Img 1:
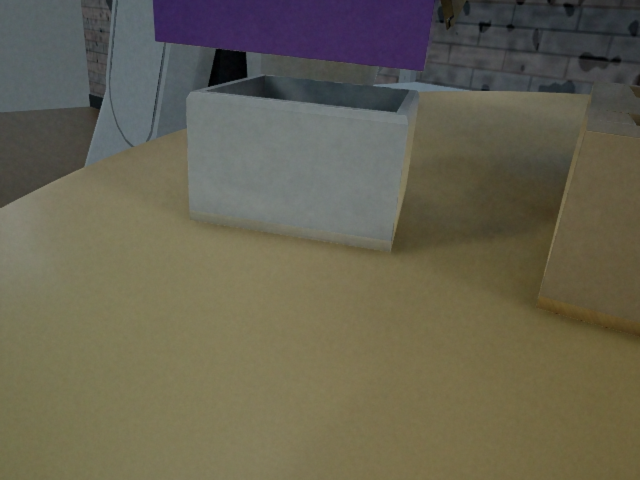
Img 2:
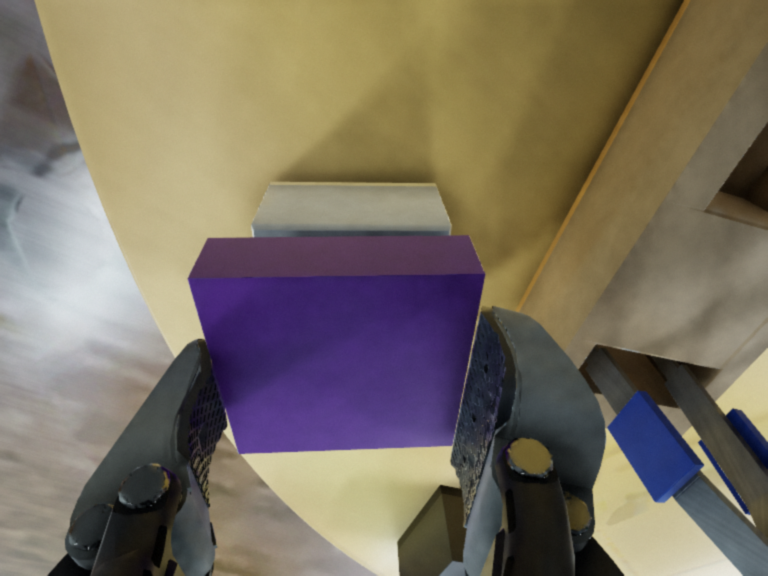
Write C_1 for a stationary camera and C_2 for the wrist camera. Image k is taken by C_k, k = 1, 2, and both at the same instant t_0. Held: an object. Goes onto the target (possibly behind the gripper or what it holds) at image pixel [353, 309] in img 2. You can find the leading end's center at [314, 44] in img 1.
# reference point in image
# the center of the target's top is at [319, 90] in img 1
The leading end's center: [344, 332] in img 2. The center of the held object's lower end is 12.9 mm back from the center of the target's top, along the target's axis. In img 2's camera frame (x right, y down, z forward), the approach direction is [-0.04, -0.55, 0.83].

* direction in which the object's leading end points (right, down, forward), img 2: [-0.06, -0.60, 0.80]
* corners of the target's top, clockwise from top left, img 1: [186, 91], [259, 73], [419, 90], [409, 116]
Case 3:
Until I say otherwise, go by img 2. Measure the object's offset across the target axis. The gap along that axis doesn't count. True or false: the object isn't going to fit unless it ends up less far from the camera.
False
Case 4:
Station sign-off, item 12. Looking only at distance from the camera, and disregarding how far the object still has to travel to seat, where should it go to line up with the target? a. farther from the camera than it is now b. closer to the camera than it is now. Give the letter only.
a
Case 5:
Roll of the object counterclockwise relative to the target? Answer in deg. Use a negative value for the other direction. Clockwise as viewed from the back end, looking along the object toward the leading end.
0
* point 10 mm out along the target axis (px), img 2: [353, 329]
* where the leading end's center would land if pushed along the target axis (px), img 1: [311, 89]
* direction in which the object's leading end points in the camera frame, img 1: [-0.08, 0.89, 0.45]
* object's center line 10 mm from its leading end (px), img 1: [317, 6]
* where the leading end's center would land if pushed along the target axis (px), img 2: [345, 307]
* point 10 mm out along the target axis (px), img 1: [321, 55]
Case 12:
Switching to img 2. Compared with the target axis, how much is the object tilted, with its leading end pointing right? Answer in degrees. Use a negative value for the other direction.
-1
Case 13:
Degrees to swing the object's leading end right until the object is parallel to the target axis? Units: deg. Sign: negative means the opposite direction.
1
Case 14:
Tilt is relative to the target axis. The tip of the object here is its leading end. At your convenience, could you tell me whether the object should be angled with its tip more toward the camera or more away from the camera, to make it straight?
Away
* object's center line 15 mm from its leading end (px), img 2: [343, 370]
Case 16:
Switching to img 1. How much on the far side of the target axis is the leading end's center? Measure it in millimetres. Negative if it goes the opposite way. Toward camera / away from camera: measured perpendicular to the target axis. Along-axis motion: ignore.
1.4
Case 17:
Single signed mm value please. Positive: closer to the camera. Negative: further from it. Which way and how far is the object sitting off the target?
-1.4
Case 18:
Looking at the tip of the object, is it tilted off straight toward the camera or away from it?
Away
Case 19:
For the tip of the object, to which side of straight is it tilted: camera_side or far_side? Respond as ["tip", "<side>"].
["tip", "far_side"]
